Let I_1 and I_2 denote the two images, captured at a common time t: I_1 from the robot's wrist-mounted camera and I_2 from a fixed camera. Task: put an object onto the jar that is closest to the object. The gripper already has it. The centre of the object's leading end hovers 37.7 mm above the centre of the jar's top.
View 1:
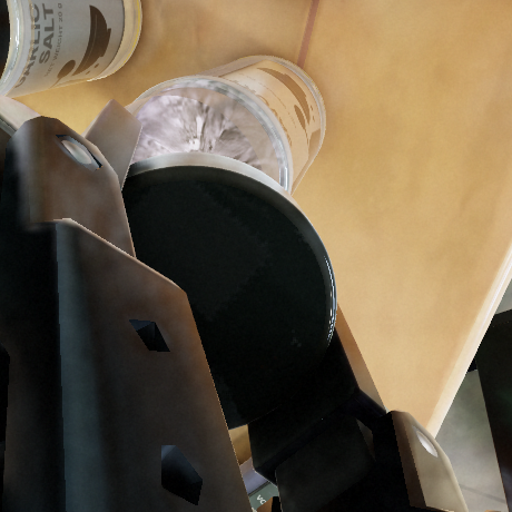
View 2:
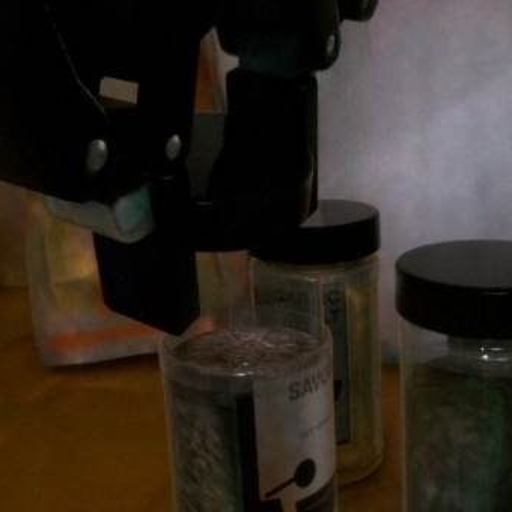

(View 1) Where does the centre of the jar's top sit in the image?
x=193, y=177
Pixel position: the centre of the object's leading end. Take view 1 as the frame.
x=189, y=284
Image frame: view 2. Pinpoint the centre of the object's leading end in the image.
x=209, y=198
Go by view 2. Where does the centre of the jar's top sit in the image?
x=244, y=333
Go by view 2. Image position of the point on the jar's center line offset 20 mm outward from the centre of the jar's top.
x=239, y=257
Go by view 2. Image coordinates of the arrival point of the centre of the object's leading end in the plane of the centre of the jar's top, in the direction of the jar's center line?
x=220, y=354
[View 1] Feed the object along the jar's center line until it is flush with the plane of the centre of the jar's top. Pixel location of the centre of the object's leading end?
x=242, y=215
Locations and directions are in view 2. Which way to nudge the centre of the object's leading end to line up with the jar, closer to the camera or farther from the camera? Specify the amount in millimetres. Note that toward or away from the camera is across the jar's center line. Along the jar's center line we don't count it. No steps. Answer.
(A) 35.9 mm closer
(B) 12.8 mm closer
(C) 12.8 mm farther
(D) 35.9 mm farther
C
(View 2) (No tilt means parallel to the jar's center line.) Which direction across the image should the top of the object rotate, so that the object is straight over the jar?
Left
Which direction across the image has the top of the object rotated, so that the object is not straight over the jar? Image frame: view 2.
Right
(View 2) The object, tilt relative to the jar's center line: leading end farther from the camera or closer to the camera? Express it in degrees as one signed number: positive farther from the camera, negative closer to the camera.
18.5
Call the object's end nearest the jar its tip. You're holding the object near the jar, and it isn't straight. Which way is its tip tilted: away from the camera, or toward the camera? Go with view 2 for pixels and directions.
away
